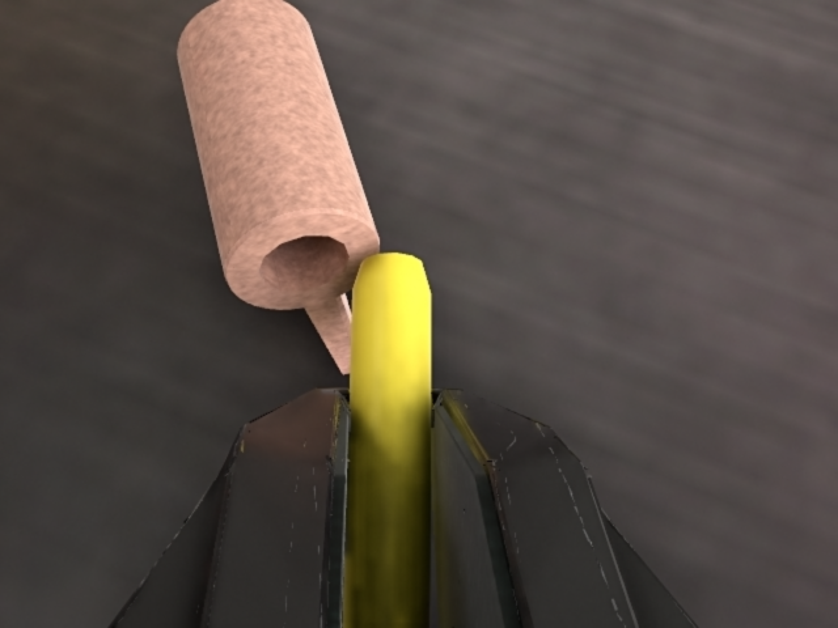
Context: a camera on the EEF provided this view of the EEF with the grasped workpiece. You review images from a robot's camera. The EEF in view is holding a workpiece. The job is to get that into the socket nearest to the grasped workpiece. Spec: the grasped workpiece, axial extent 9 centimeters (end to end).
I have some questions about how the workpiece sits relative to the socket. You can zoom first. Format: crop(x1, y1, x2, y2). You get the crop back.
crop(110, 140, 570, 600)
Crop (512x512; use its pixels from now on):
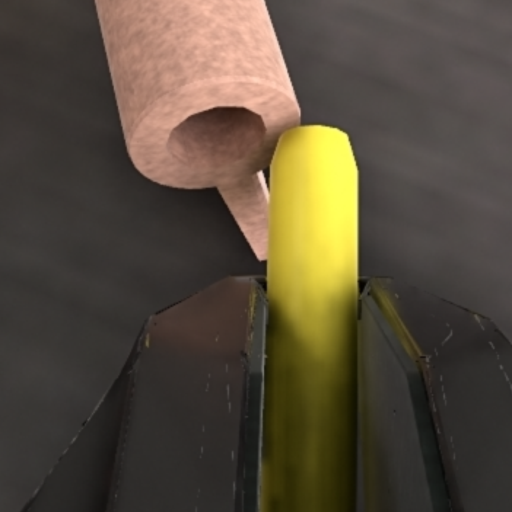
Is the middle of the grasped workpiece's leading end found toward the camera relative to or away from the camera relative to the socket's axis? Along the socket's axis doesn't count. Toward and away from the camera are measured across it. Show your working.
Leading end at [314, 139], socket at [216, 138]
Gap along the axis ≈ 1.3 mm
Pushed straight in, it lands at [310, 128]
Its miss has a component of 17.1 px away from the camera
Scale that way ≈ 6.01 px/mm
Offset = 17.1 / 6.01 = 2.8 mm
So: Away
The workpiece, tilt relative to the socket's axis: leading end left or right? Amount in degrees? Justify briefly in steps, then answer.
Leading end at [314, 139]
30 mm back along its center line: [309, 457]
If it were straight, that would be at [409, 426]
The difference has a component of 104.0 px left
At about 11.86 px/mm, that's 104.0 / 11.86 = 8.8 mm
Its back end leans asin(8.8 / 30) = 17° that way, so its leading end points right
So: Right, 17°
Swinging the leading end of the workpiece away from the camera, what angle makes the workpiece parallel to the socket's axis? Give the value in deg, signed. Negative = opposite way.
11
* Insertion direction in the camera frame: [-0.27, -0.81, 0.51]
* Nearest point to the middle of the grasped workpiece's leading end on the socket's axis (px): [219, 149]
